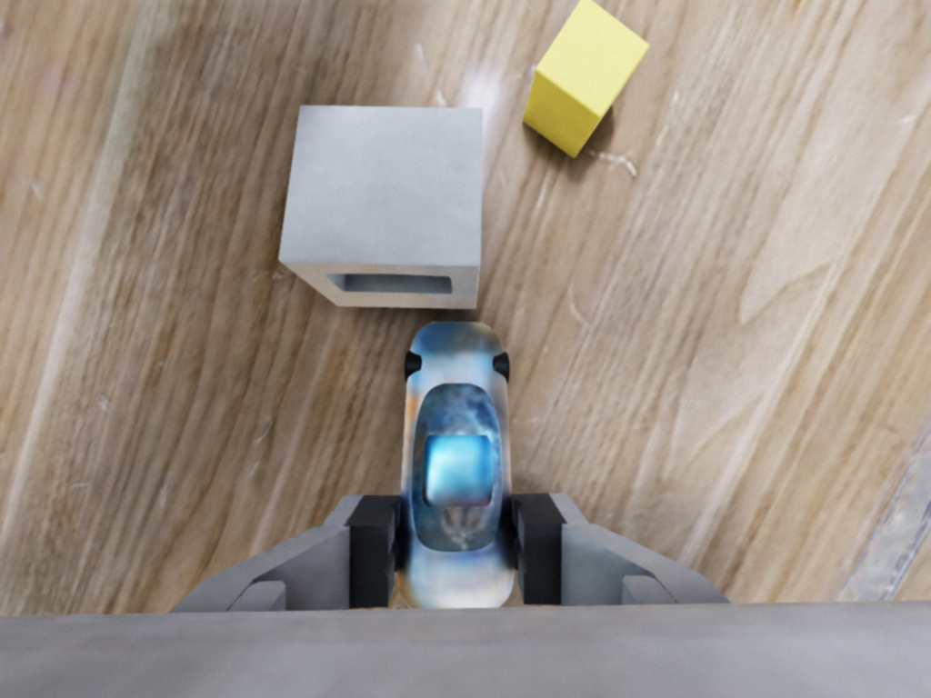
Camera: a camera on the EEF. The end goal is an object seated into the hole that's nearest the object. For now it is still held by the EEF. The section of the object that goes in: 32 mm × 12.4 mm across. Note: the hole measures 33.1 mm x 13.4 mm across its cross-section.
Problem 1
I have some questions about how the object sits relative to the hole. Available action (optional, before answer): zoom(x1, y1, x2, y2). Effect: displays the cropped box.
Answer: zoom(170, 190, 640, 660)
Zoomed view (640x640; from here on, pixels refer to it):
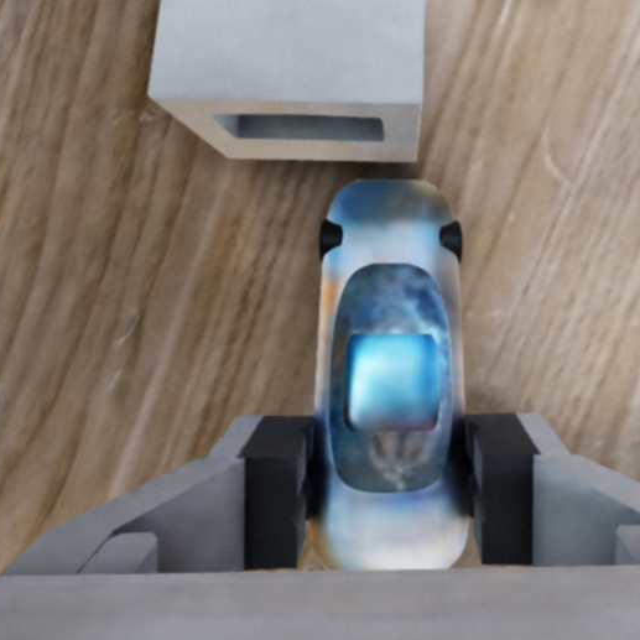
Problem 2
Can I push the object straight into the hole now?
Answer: Not yet. Tilt the object's tail end 7° away from the camera, pivoting on its leading end. Turn it 3° counterclockwise, as seen from its tail end. Shift the object 19.9 mm left and 14.7 mm towards the camera. Then slide it straight in.
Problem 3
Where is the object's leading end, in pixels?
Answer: [391, 180]
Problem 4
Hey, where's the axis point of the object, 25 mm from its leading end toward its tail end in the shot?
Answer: [390, 283]
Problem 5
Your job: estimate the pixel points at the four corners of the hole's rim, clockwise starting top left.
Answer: [206, 112], [382, 116], [385, 141], [234, 138]
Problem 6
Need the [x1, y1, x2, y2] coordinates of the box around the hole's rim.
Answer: [206, 112, 385, 141]
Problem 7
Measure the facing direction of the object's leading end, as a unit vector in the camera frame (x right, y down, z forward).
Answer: [0.00, -0.95, 0.30]
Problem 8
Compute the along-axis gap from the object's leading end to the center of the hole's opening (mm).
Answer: 5.8
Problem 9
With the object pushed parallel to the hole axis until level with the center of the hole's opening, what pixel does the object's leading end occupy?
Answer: [391, 157]
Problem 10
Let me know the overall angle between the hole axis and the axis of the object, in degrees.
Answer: 7
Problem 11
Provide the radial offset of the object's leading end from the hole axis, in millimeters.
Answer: 24.8
